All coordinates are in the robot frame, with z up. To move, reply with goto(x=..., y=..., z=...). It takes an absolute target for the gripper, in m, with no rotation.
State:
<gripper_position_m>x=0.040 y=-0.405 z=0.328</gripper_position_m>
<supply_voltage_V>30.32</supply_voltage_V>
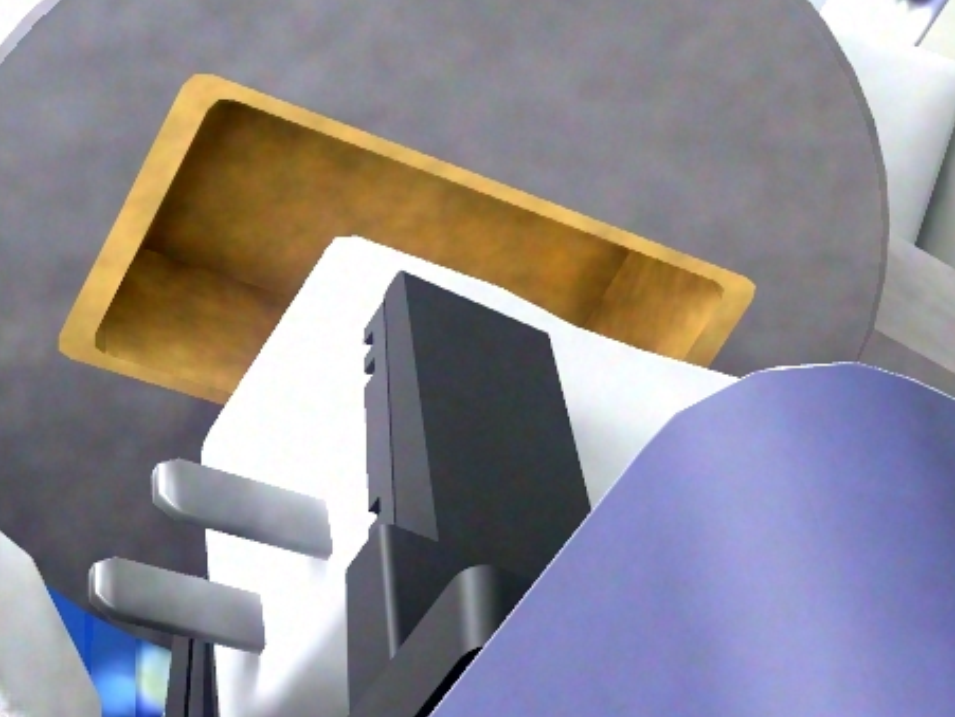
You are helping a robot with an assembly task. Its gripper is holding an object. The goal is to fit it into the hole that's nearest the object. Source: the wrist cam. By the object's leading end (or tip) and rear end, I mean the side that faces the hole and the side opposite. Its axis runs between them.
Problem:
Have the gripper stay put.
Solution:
goto(x=0.040, y=-0.405, z=0.328)
